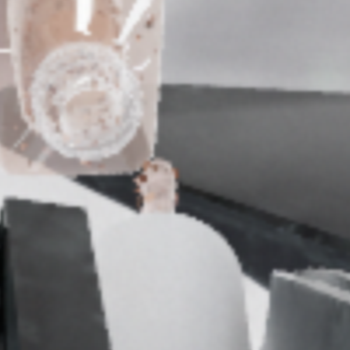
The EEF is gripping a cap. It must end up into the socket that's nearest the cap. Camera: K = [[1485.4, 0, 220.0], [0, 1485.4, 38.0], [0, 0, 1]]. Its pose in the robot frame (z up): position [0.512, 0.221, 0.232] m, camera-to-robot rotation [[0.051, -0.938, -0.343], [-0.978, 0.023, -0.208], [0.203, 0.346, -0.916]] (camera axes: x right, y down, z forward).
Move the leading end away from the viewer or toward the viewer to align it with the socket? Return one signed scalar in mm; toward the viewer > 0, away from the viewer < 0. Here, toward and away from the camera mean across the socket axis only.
+3.9
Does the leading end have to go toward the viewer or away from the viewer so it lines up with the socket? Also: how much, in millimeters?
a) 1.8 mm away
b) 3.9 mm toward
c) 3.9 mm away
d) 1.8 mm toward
b
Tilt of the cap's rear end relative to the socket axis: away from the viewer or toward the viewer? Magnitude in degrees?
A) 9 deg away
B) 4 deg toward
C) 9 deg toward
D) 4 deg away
B
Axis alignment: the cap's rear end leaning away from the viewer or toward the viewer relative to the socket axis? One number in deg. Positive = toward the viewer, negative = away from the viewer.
+4
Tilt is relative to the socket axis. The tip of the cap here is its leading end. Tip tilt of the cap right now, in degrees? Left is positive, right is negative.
-8°
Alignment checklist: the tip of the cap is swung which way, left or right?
right
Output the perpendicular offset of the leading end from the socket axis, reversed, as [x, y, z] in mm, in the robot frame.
[2.2, 5.5, 0.0]
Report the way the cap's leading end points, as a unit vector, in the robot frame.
[-0.03, -0.16, -0.99]
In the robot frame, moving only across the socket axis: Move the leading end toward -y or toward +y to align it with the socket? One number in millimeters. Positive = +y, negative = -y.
+5.5
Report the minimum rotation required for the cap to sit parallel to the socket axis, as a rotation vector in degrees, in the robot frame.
[9, -1, 0]
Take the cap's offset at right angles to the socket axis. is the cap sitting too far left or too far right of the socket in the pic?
too far right
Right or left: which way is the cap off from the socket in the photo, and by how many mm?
Right, 4.5 mm
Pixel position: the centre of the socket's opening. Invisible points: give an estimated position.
[91, 117]
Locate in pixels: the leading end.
[156, 174]
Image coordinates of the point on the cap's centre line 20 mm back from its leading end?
[157, 264]
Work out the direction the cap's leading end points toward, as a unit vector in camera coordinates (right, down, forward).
[-0.04, -0.32, 0.95]
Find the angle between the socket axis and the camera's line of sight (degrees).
24 deg
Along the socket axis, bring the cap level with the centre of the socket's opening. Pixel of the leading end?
[141, 134]
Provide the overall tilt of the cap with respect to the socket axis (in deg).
9 deg
